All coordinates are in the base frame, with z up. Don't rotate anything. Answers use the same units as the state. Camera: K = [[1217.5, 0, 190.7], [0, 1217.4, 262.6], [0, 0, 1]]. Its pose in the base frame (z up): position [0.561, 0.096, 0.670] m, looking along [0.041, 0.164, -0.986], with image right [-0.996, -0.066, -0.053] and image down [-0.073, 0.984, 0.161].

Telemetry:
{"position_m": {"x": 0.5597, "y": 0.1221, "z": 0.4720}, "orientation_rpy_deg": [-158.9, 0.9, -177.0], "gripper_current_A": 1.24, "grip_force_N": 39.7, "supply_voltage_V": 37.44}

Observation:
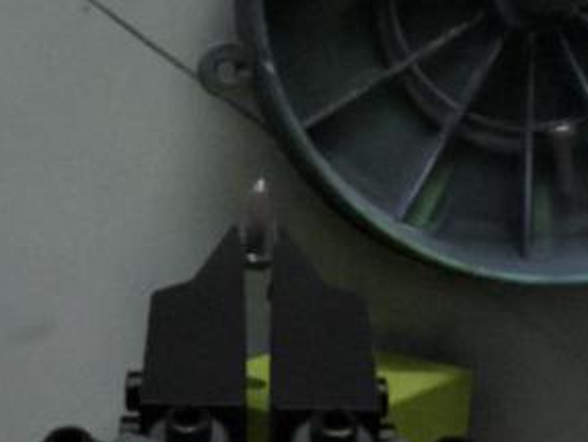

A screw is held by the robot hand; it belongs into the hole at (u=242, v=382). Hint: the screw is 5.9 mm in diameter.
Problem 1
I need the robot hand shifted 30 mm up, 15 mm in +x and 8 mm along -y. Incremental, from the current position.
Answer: {"x": 0.0150, "y": -0.0080, "z": 0.0300}
